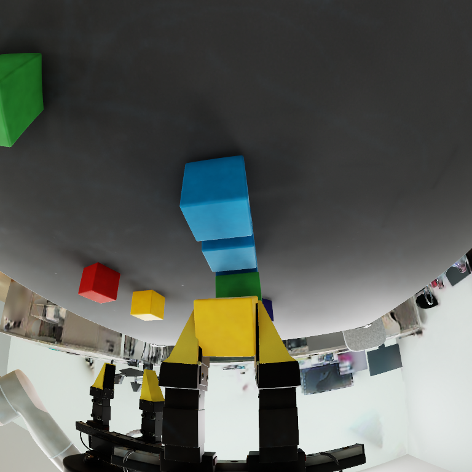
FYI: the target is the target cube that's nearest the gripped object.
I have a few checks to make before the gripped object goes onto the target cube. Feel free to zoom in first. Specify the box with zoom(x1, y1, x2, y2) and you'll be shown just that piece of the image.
zoom(140, 200, 330, 390)
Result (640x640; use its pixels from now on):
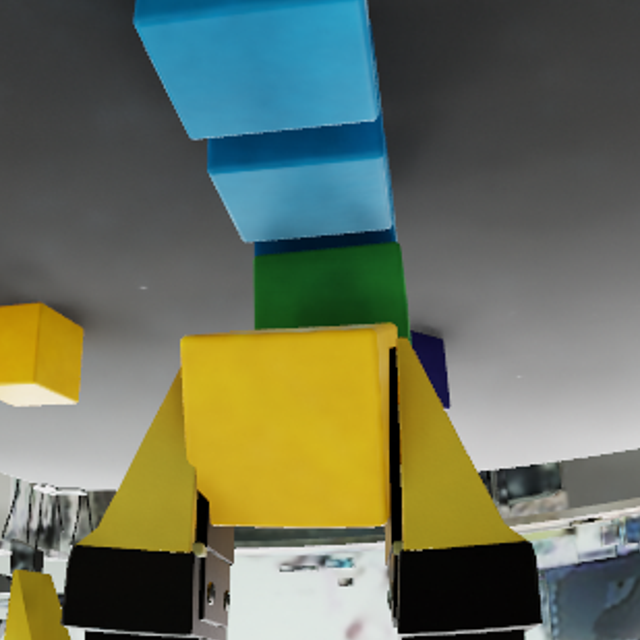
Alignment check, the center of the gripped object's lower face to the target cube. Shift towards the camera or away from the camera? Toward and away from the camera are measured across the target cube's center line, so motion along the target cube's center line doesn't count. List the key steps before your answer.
Leading end at [296, 329], target cube at [306, 204]
Gap along the axis ≈ 24.8 mm
Pushed straight on, it lands at [291, 196]
Its miss has a component of 8.0 px towards the camera
Scale that way ≈ 2.56 px/mm
Offset = 8.0 / 2.56 = 3.1 mm
Answer: Away
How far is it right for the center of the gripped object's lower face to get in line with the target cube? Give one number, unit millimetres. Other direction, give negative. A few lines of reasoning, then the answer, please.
Leading end at [296, 329], target cube at [306, 204]
Gap along the axis ≈ 24.8 mm
Pushed straight on, it lands at [291, 196]
Its miss has a component of 14.6 px left
Scale that way ≈ 5.6 px/mm
Offset = 14.6 / 5.6 = 2.6 mm
Answer: 2.6
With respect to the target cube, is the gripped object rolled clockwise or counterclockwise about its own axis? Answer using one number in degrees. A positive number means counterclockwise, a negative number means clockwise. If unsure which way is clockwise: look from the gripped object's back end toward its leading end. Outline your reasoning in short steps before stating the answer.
Across its leading end, its midline runs from [209, 332] to [387, 324]
Matched to the target cube, that would run from [207, 333] to [388, 324]
So it's rolled about 5° counterclockwise
Answer: 5
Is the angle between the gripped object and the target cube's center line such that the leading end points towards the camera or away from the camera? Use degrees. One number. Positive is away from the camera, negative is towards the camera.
-20
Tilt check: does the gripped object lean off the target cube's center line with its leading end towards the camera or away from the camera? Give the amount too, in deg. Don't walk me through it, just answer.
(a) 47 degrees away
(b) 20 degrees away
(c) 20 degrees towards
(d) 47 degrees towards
c
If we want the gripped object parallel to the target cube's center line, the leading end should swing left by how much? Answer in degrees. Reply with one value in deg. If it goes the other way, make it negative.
-1
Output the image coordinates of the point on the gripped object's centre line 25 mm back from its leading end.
[304, 477]
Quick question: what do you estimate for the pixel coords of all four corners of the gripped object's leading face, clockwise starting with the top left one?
[177, 335], [235, 330], [396, 322], [375, 327]
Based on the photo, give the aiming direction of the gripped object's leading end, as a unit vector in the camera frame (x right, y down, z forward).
[-0.06, -0.97, 0.23]
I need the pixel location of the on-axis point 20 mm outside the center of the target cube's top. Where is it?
[311, 308]
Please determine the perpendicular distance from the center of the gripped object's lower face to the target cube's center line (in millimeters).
4.1 mm
